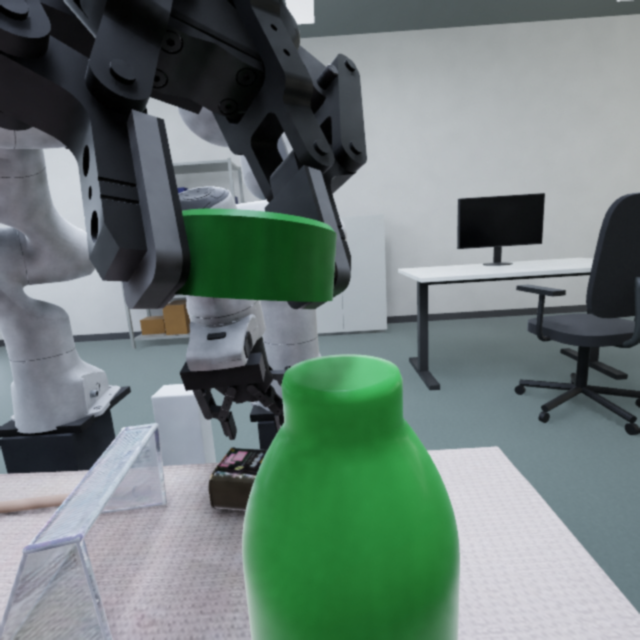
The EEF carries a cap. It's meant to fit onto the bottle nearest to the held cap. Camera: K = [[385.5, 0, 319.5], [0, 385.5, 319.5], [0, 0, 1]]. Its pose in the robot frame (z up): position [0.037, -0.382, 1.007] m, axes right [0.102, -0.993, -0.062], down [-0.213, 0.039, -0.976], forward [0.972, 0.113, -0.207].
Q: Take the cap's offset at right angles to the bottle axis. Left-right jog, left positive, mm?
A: -21.8 mm

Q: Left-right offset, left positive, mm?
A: 21.8 mm

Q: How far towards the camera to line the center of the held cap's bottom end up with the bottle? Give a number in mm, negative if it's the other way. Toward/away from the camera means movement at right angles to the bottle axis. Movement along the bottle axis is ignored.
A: -7.1

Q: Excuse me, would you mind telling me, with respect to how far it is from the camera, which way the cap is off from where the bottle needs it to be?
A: Too near the camera

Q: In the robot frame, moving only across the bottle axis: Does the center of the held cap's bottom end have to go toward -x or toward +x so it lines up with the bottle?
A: +x

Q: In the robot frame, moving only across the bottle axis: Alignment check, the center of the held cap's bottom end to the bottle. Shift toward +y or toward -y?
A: -y

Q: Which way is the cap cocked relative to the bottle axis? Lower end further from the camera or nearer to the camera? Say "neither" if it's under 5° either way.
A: Nearer

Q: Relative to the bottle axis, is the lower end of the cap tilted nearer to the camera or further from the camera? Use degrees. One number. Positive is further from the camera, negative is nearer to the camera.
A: -6

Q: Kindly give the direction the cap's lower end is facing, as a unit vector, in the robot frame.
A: [-0.13, 0.11, -0.99]

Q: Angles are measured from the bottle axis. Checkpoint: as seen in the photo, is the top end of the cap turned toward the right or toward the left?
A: right

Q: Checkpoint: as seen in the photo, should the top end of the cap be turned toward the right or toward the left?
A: left

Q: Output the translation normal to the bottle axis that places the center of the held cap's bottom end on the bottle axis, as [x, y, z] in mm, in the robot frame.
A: [10.8, -20.3, 0.0]
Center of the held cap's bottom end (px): x=252, y=295
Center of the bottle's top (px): x=341, y=371
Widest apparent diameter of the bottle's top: 118 px
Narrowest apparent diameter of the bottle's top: 40 px
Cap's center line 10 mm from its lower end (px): x=254, y=254
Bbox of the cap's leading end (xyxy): [165, 290, 332, 301]
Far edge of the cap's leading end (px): x=258, y=293
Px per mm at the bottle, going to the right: 3.5
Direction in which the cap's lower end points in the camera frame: [-0.06, 0.99, 0.10]
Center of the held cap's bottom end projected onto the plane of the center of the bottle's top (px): x=261, y=387
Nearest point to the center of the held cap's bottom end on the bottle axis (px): x=336, y=286
